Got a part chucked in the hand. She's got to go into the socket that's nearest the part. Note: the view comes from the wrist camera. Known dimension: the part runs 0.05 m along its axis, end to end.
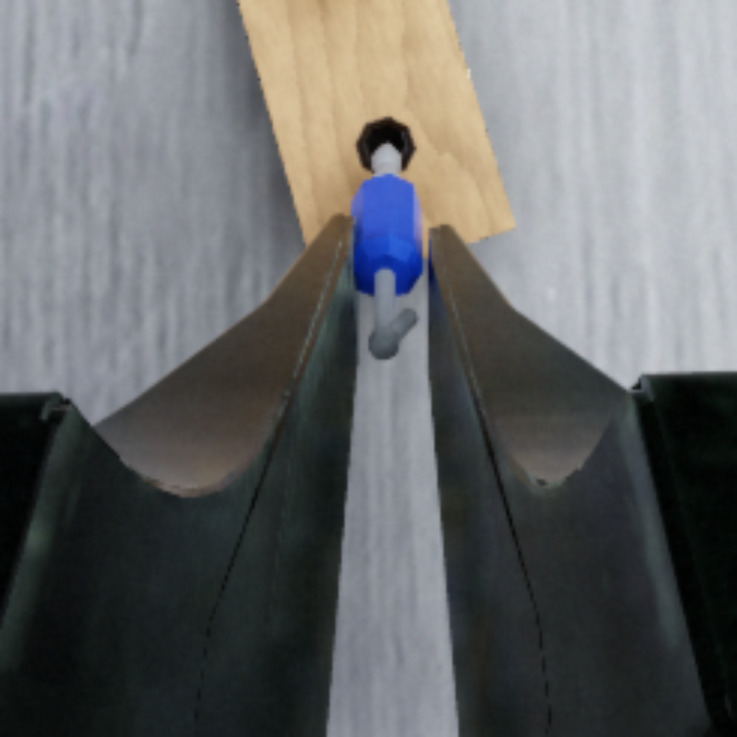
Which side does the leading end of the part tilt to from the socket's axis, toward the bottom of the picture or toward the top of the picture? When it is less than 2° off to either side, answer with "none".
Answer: Up
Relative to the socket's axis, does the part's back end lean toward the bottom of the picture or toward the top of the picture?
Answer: Down
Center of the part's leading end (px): (387,147)
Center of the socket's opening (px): (385,147)
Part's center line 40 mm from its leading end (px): (384,301)
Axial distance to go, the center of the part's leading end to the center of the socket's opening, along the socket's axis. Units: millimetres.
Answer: Unclear when looking along the axis: probably 0 to 12 mm. A look from the side would help.
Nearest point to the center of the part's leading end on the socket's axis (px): (385,147)
